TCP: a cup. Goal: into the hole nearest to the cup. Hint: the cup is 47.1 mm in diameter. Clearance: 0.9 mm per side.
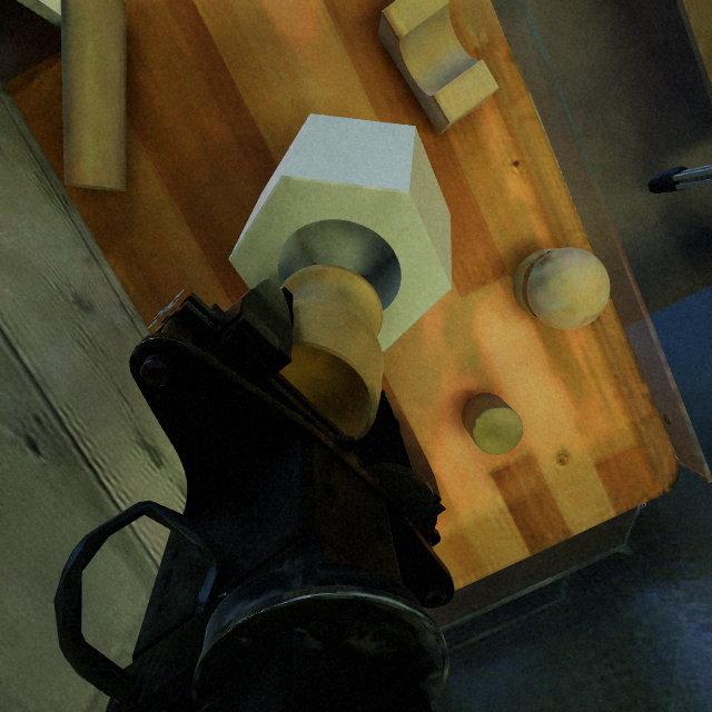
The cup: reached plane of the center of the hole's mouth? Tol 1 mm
No
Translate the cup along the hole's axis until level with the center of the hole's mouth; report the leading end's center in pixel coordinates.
(332,296)
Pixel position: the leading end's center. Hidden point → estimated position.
(329,313)
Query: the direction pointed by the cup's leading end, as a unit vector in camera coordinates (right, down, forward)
[0.10, -0.56, 0.82]
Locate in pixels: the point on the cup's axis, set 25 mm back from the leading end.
(319,348)
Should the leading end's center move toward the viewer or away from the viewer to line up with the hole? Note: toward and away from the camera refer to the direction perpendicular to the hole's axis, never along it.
Toward
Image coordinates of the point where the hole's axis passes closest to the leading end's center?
(335,291)
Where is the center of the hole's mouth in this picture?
(339,274)
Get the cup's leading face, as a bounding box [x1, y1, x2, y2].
[275, 263, 382, 357]
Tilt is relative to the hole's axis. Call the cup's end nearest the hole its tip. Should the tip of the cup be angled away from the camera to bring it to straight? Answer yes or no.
no
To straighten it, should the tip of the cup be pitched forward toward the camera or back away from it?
The tip should be pitched forward toward the camera.
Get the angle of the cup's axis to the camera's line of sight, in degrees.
31
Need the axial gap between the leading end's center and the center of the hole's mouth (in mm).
11
